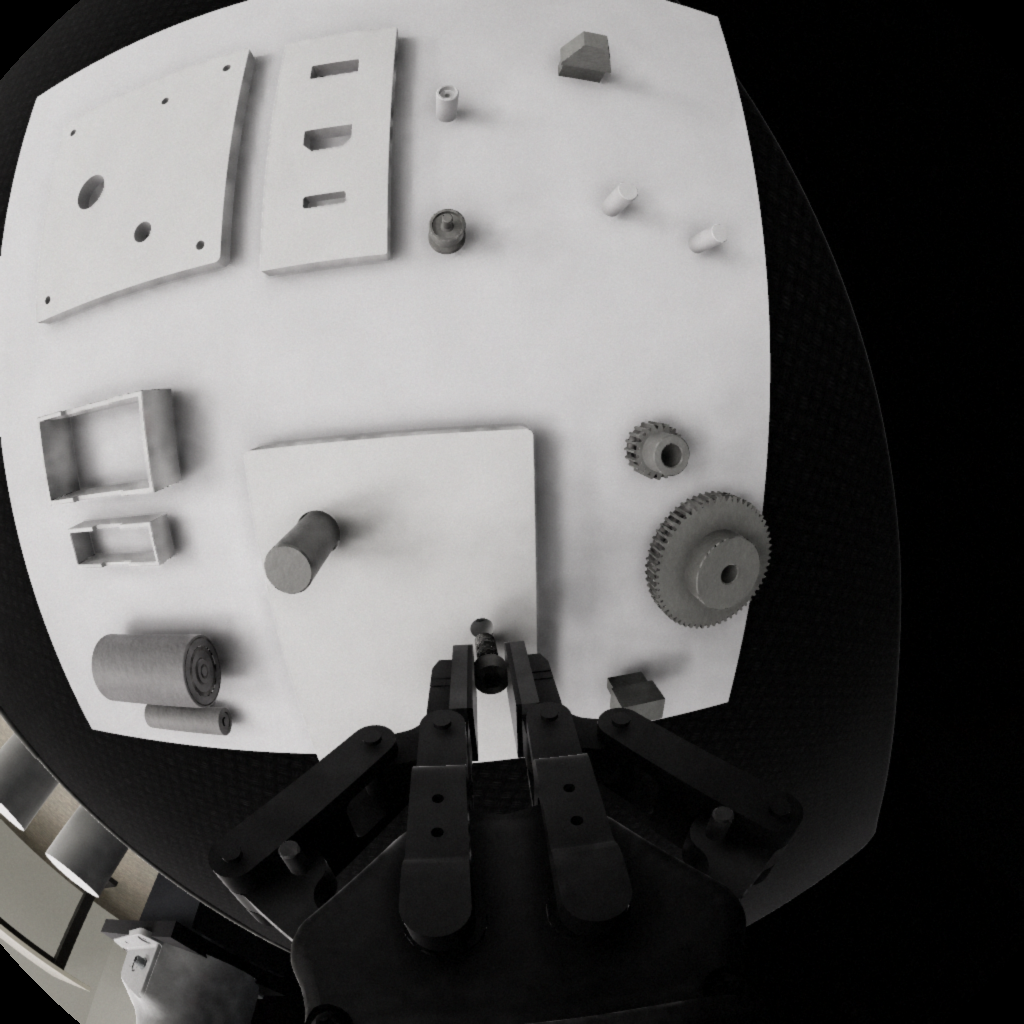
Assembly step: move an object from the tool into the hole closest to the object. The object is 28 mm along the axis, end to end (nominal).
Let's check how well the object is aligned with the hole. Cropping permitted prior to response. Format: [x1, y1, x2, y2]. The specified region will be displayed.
[430, 600, 530, 700]
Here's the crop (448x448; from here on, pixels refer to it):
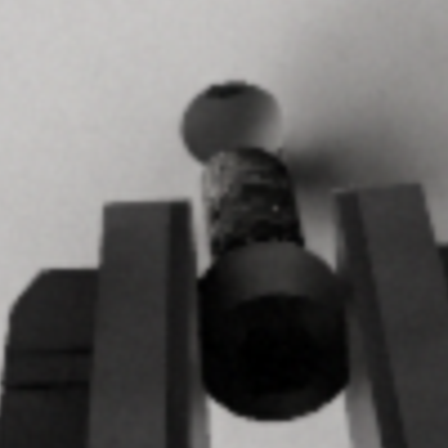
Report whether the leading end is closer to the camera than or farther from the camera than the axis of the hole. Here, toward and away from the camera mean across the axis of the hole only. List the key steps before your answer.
Leading end at [245, 182], hole at [233, 127]
Gap along the axis ≈ 0.4 mm
Pushed straight in, it lands at [245, 180]
Its miss has a component of 53.6 px farther from the camera
Scale that way ≈ 9.78 px/mm
Offset = 53.6 / 9.78 = 5.5 mm
=> Farther
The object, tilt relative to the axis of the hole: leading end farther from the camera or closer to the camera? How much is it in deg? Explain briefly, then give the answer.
If it were straight, the object would be seen about 31° from end-on
It's seen about 30° from end-on
Its tail end leans 31 - 30 = 1° closer to the camera, so its leading end points farther from the camera
=> 1° farther
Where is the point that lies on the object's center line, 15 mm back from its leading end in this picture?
[261, 272]
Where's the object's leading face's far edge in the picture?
[252, 220]
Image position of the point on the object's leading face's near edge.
[238, 143]
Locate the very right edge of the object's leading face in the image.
[290, 175]
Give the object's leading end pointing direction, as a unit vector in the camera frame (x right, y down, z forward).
[-0.14, -0.24, 0.96]
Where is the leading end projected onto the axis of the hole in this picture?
[234, 130]
